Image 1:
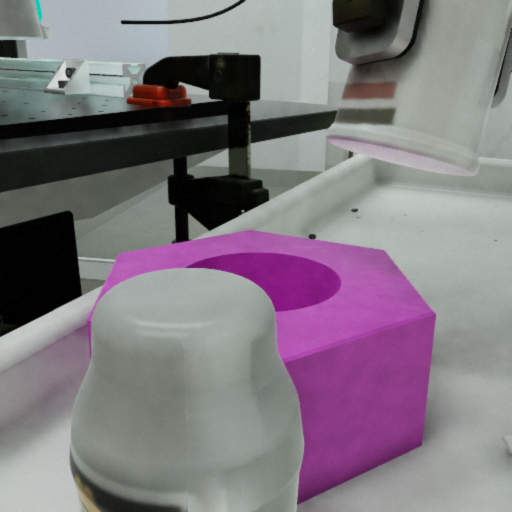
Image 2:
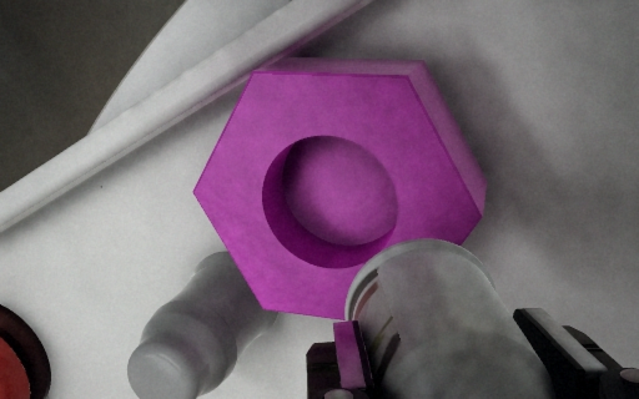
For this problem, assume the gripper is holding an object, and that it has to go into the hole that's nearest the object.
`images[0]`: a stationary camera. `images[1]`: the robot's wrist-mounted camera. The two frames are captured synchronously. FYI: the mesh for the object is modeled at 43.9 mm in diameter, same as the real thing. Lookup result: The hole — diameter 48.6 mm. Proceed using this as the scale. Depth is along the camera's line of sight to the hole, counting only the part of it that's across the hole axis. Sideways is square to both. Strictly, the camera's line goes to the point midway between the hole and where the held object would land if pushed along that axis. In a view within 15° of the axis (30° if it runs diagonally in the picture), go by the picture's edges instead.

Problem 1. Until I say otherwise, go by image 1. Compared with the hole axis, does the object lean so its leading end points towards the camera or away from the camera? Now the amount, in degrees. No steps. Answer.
Towards, 14°
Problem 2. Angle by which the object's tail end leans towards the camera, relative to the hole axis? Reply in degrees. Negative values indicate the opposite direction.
-14
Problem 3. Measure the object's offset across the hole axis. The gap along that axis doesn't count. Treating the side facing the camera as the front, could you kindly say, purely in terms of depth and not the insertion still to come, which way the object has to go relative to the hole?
Toward the front
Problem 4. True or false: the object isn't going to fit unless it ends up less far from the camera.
True
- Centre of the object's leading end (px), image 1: (399, 158)
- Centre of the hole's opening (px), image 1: (258, 278)
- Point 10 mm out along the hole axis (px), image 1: (258, 246)
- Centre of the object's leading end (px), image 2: (420, 308)
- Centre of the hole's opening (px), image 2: (328, 204)
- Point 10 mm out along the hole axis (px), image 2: (320, 214)
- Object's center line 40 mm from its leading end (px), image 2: (453, 386)
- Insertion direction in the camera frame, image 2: [0.28, -0.32, 0.91]
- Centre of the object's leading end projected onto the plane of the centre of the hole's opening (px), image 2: (434, 260)
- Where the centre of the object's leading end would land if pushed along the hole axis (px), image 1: (389, 272)
